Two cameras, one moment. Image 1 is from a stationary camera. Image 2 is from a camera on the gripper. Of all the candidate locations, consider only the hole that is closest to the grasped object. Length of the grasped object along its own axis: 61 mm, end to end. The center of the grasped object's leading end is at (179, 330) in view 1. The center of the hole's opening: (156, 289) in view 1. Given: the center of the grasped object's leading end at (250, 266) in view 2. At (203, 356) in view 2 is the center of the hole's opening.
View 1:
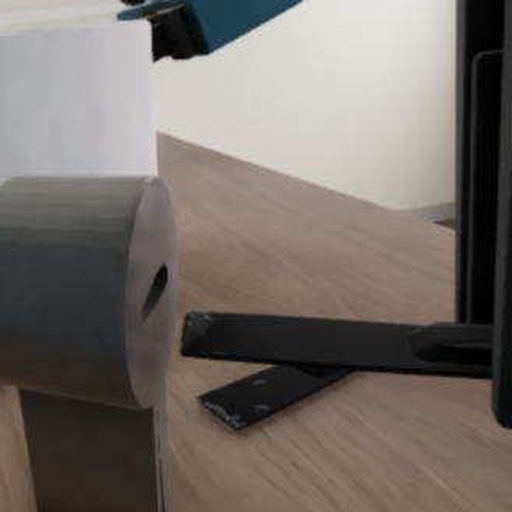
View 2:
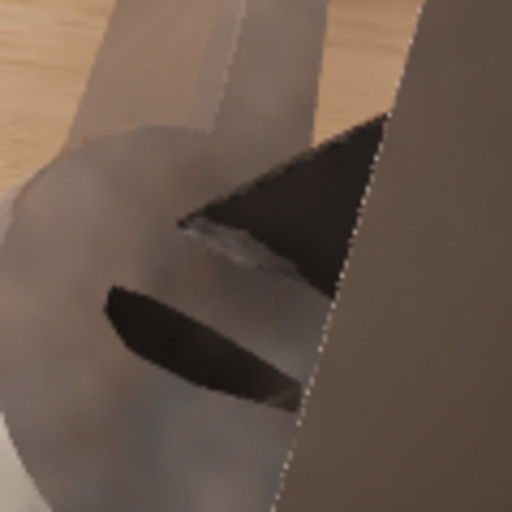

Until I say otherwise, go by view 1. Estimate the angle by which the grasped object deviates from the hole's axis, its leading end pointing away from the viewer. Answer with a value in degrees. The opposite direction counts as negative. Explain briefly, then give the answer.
If it were straight, the grasped object would be seen about 80° from end-on
It's seen about 78° from end-on
Its tail end leans 80 - 78 = 2° toward the viewer, so its leading end points away from the viewer
Answer: 2

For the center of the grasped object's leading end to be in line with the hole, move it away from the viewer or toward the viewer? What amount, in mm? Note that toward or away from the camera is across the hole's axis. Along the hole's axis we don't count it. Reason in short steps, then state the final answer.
View 1: leading end at (179, 330), hole at (156, 289)
View 2: leading end at (250, 266), hole at (203, 356)
Let g be the gap along the axis, d the offset away from view 1's camera, and s the offset downward in view 1
s ≈ 6.1 mm
In view 1 it looks 4.0 mm out along the axis: 0.98 g + 0.22 d - 0.01 s = 4.0
In view 2 it looks -4.3 mm across the axis (down is positive): -0.96 d - 0.3 s = -4.3
Solving: g = 3.6 mm, d = 2.6 mm
Answer: toward, 2.6 mm

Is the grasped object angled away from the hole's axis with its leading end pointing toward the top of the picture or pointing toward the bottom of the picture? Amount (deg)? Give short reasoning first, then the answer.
Leading end at (179, 330)
30 mm back along its center line: (398, 344)
If it were straight, that would be at (397, 356)
The difference has a component of 12.8 px toward the top of the picture
At about 7.36 px/mm, that's 12.8 / 7.36 = 1.7 mm
Its tail end leans asin(1.7 / 30) = 3° that way, so its leading end points toward the bottom of the picture
Answer: down, 3°
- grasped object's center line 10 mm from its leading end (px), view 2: (323, 232)
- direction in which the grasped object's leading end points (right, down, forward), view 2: [-0.56, 0.38, 0.74]
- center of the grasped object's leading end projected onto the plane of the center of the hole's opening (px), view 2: (225, 280)
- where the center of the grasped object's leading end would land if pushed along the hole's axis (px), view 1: (157, 328)

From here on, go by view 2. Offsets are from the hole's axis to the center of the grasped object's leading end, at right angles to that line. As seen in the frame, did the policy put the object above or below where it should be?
Above
